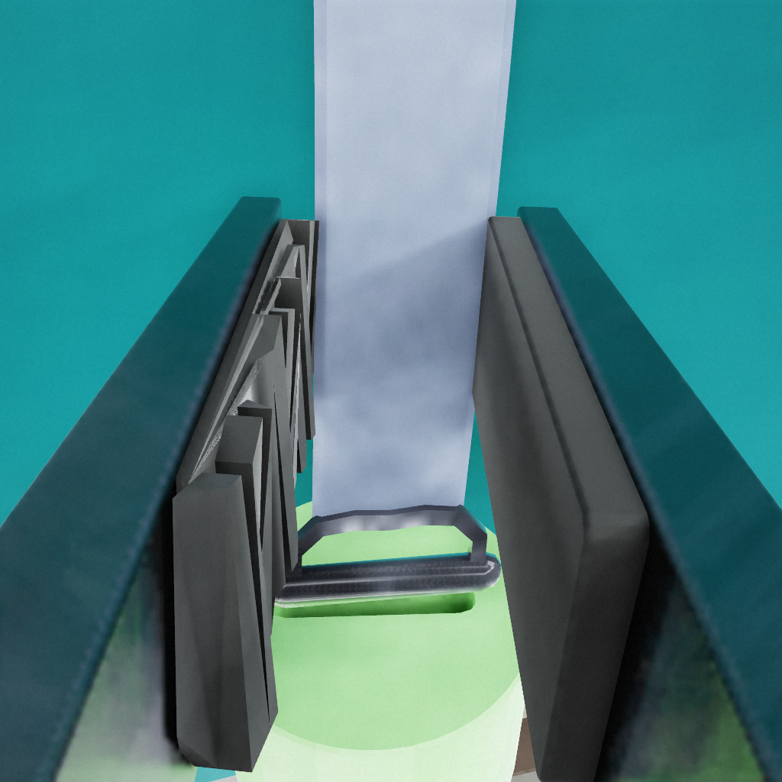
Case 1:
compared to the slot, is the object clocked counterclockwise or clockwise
counterclockwise

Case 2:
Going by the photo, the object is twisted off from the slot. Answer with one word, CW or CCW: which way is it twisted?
CCW

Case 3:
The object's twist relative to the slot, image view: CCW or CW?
CCW

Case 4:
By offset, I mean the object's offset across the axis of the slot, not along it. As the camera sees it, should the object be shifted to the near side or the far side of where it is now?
the far side

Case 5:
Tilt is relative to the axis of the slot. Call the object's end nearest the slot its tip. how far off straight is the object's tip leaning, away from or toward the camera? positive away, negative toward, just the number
-9°

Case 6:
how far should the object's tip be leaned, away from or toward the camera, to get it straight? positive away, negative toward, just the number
+9°

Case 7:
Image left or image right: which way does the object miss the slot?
Image right
